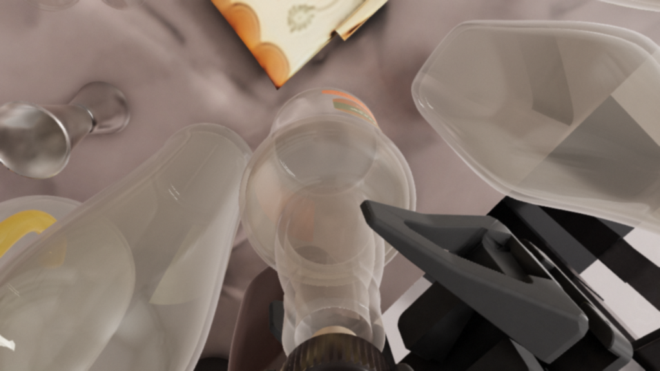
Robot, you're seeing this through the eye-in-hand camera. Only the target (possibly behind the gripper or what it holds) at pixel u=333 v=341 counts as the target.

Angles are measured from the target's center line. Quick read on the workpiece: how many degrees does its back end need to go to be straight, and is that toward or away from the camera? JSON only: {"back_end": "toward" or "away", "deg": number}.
{"back_end": "away", "deg": 10}

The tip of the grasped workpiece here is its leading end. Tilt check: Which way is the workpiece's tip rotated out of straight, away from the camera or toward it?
The tip is rotated 10° away from the camera.

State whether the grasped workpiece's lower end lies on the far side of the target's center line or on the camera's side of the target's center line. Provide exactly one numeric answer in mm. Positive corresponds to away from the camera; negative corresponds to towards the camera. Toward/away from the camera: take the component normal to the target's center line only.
-2

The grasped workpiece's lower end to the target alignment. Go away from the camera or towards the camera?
away

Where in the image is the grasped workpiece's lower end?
[334, 349]

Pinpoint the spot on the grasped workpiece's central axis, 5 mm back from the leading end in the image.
[334, 360]

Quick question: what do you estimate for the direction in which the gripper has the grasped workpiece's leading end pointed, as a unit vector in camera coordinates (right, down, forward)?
[-0.01, -0.20, 0.98]

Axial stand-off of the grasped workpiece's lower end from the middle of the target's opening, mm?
5 mm

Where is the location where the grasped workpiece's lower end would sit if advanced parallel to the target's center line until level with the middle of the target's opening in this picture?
[333, 336]

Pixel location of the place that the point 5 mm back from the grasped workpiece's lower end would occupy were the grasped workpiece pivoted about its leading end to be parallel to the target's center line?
[334, 362]
